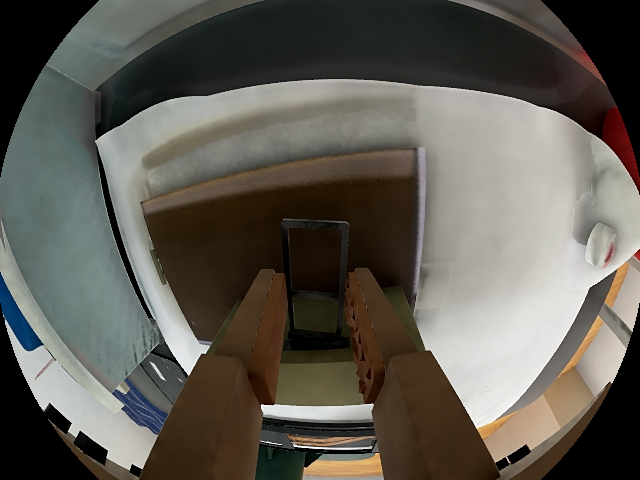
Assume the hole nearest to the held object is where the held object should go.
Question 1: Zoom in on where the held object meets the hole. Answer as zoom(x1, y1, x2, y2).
zoom(210, 210, 400, 400)
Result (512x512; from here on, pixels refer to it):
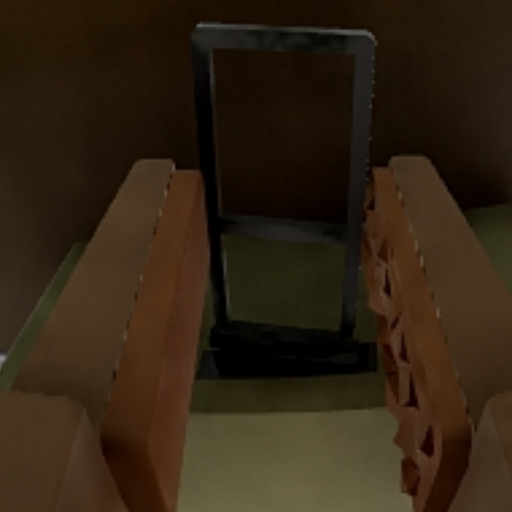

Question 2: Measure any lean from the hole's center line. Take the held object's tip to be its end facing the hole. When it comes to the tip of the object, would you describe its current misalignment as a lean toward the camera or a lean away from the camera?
Away

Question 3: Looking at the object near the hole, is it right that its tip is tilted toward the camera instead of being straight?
No

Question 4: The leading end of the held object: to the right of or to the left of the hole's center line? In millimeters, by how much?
right, 0.1 mm

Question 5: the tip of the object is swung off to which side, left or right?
left

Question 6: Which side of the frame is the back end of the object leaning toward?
Right

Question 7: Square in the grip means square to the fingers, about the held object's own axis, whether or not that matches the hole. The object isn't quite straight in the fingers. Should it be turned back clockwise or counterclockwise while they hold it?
It should be turned back counterclockwise, 10 degrees.

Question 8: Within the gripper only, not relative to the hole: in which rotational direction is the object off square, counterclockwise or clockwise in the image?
Clockwise

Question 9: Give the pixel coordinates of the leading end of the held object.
(283, 350)

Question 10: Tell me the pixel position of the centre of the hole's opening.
(286, 362)

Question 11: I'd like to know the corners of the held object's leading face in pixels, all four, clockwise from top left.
(214, 335), (358, 351), (357, 364), (209, 347)

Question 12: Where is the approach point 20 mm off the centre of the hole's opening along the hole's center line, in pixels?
(255, 244)

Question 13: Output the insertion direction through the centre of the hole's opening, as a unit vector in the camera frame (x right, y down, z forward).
[0.16, 0.92, 0.35]

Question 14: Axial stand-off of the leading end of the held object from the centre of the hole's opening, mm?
2.4 mm

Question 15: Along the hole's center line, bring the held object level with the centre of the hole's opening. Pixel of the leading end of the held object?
(287, 362)

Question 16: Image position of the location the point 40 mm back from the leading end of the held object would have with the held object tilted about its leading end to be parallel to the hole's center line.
(211, 57)

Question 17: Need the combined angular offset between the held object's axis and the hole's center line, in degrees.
10°
